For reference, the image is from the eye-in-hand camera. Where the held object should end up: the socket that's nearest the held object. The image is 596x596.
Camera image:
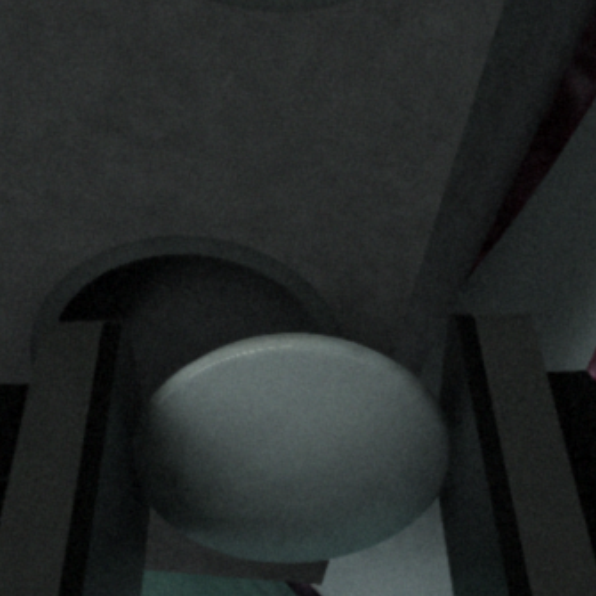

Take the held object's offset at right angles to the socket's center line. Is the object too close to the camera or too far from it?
Too close

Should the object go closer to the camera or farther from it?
Farther

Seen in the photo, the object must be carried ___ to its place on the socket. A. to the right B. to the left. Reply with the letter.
B

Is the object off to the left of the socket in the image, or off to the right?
It's off to the right.
